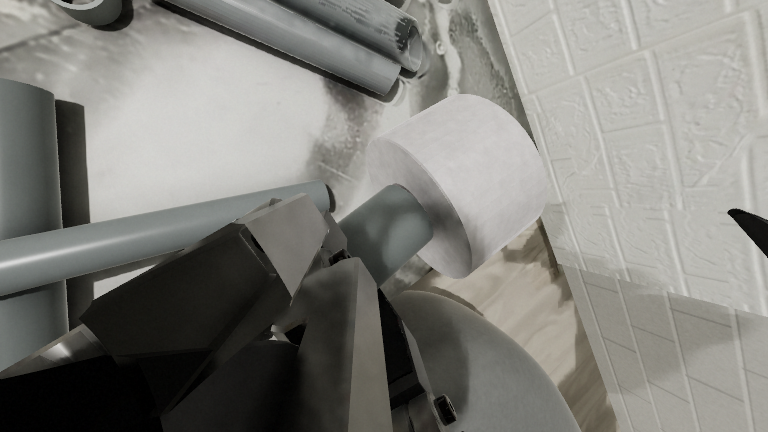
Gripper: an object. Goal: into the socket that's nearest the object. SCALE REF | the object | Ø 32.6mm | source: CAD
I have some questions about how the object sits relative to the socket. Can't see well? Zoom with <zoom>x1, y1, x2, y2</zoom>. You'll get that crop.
<zoom>320, 120, 480, 280</zoom>
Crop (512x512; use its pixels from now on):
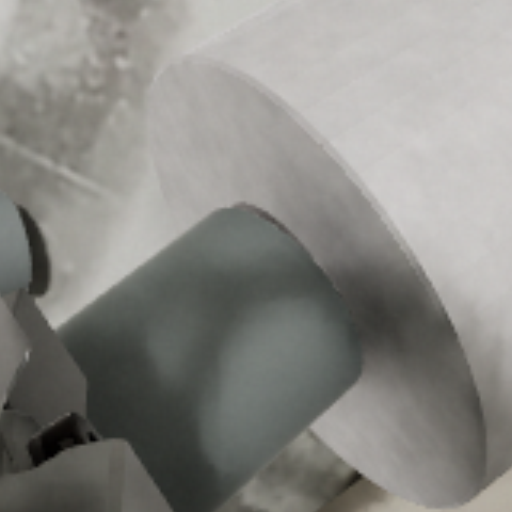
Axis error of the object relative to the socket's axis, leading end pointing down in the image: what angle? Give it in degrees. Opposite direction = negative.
-5
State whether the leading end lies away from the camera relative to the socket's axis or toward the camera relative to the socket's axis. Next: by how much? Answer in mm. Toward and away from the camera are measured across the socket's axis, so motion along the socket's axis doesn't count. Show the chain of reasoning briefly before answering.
Leading end at (279, 300), socket at (289, 296)
Gap along the axis ≈ 7.0 mm
Pushed straight in, it lands at (316, 275)
Its miss has a component of 33.1 px toward the camera
Scale that way ≈ 2.29 px/mm
Offset = 33.1 / 2.29 = 14.5 mm
=> 14.5 mm toward
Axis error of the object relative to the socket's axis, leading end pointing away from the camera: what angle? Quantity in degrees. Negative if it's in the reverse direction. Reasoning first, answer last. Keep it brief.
If it were straight, the object would be seen about 71° from end-on
It's seen about 64° from end-on
Its tail end leans 71 - 64 = 7° toward the camera, so its leading end points away from the camera
=> 7
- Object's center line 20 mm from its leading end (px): (178, 383)
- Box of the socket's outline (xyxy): [226, 203, 361, 385]
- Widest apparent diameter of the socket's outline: 215 px
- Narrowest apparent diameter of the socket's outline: 74 px
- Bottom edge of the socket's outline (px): (350, 385)
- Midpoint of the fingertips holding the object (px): (95, 432)
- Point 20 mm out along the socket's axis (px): (191, 362)
